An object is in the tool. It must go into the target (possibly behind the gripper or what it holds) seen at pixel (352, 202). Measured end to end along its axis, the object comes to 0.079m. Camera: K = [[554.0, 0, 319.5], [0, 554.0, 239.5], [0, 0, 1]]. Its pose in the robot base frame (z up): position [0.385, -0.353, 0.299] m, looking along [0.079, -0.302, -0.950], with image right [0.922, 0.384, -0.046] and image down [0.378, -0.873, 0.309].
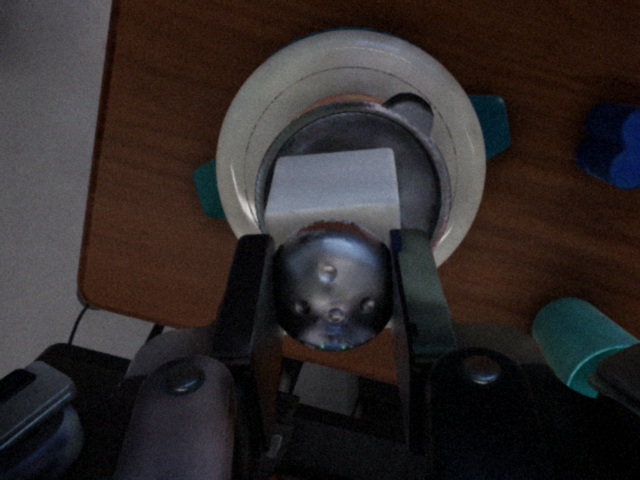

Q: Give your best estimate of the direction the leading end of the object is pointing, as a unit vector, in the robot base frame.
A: [0.02, -0.04, -1.00]
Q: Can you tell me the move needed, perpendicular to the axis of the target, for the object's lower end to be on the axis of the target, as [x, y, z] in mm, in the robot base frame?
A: [4.1, 1.1, 0.0]
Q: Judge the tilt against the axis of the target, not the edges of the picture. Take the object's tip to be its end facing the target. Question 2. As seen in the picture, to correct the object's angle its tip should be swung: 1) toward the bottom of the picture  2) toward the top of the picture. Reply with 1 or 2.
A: 2
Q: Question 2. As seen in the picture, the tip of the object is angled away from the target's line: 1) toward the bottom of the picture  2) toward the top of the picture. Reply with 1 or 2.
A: 1
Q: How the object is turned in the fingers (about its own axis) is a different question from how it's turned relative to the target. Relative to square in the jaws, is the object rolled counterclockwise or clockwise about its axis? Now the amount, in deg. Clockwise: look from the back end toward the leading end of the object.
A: counterclockwise, 2°
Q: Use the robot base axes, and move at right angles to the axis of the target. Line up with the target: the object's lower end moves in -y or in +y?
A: +y
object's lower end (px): (338, 208)
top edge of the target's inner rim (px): (353, 111)
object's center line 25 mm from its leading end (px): (337, 228)
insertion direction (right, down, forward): [0.05, -0.31, 0.95]
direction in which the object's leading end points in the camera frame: [0.05, -0.27, 0.96]
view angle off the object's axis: 12°
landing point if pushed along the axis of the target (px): (339, 200)
